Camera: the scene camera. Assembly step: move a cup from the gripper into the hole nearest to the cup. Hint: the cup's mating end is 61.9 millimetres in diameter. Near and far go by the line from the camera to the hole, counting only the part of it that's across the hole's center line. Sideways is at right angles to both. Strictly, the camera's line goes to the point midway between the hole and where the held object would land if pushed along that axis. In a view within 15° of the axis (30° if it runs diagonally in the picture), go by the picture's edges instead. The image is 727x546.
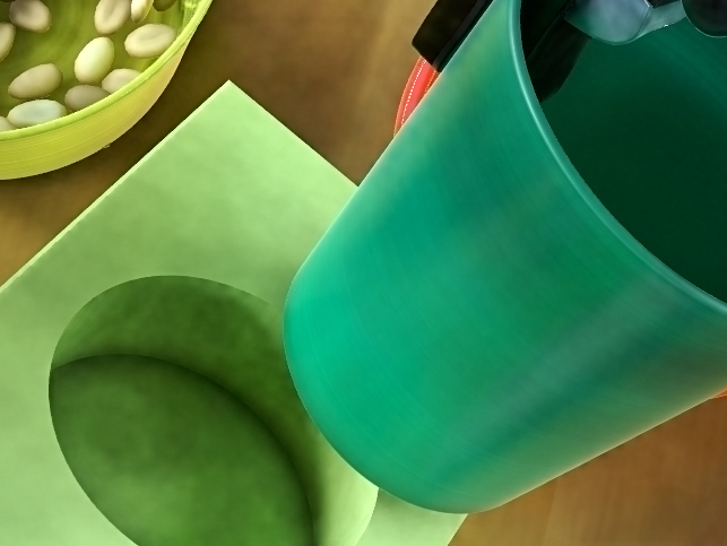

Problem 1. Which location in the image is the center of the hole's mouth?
[219, 423]
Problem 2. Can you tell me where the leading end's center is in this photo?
[412, 375]
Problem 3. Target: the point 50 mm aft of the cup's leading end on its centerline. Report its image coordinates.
[581, 230]
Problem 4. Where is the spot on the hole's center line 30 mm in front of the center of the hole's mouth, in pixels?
[296, 328]
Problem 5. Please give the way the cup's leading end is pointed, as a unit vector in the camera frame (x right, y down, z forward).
[-0.54, 0.53, 0.66]
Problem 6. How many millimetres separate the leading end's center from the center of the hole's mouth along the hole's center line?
12 mm
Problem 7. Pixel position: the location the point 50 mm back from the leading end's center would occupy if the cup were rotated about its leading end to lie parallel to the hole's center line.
[560, 211]
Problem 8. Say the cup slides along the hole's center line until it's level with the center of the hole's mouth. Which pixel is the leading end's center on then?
[380, 410]
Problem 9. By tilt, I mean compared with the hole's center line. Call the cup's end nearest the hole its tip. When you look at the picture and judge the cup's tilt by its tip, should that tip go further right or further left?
The tip should go further right.
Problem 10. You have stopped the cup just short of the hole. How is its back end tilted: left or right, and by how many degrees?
Right, 5°
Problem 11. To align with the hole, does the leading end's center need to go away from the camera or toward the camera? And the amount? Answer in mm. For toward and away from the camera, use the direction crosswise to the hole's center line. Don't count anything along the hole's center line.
toward, 28 mm
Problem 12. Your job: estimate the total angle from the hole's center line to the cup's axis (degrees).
5°
